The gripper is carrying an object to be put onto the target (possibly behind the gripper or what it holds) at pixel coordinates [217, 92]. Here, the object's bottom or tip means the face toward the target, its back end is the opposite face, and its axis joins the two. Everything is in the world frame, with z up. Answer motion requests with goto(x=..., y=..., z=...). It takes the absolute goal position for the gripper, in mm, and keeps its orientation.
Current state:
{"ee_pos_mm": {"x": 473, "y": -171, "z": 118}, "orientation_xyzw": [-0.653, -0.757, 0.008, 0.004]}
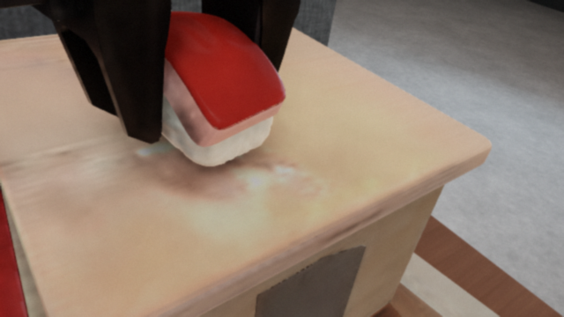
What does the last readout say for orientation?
[-0.653, -0.757, 0.008, 0.004]

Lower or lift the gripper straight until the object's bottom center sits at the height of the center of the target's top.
goto(x=473, y=-171, z=112)

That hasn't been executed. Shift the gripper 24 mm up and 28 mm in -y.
goto(x=473, y=-199, z=142)
